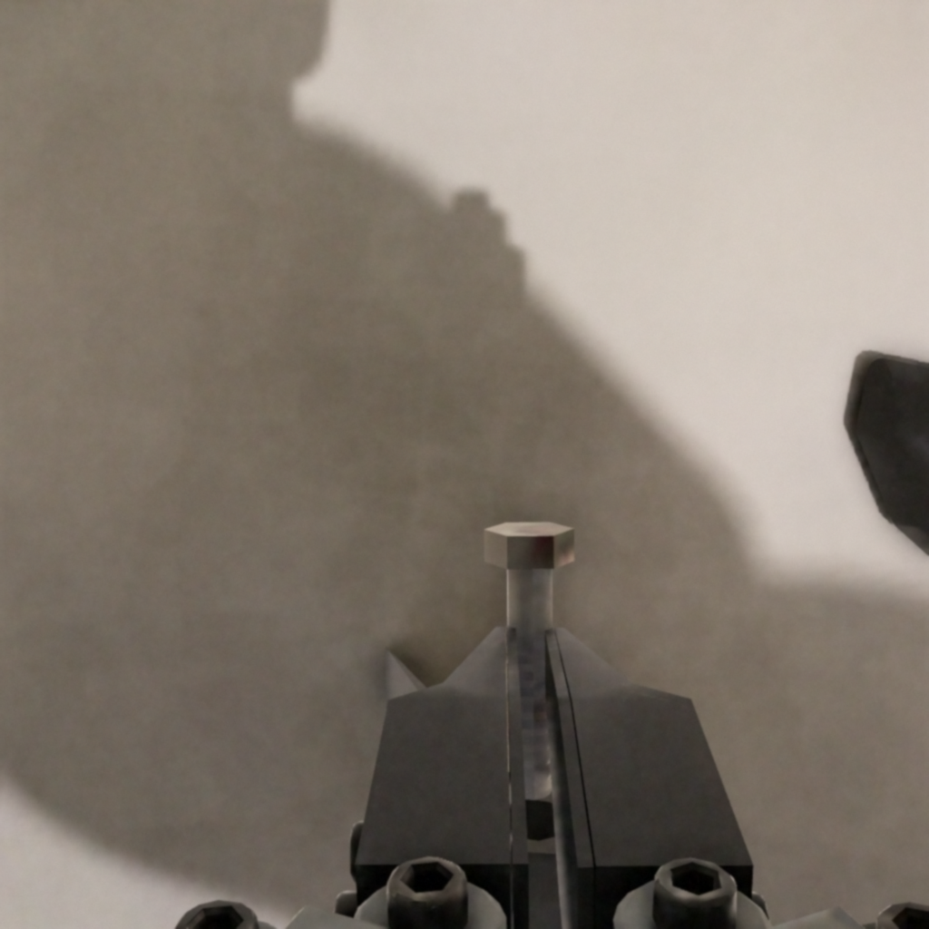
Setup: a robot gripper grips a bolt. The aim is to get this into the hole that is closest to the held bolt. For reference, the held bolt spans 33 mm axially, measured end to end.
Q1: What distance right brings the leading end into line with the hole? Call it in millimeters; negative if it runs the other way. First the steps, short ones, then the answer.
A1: Leading end at (531, 792), hole at (533, 819)
Gap along the axis ≈ 4.0 mm
Pushed straight in, it lands at (530, 820)
Its miss has a component of 2.5 px left
Scale that way ≈ 7.93 px/mm
Offset = 2.5 / 7.93 = 0.3 mm
So: 0.3
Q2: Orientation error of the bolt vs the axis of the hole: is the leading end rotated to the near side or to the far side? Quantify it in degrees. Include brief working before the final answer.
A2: If it were straight, the bolt would be seen about 59° from end-on
It's seen about 67° from end-on
Its tail end leans 67 - 59 = 8° to the far side, so its leading end points to the near side
So: Near side, 8 degrees
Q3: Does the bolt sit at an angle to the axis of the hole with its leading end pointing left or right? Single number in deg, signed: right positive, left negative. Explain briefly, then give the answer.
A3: Leading end at (531, 792)
30 mm back along its center line: (529, 556)
If it were straight, that would be at (533, 566)
The difference has a component of 4.8 px left
At about 8.32 px/mm, that's 4.8 / 8.32 = 0.6 mm
Its tail end leans asin(0.6 / 30) = 1° that way, so its leading end points right
So: 1
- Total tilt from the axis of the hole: 8 degrees
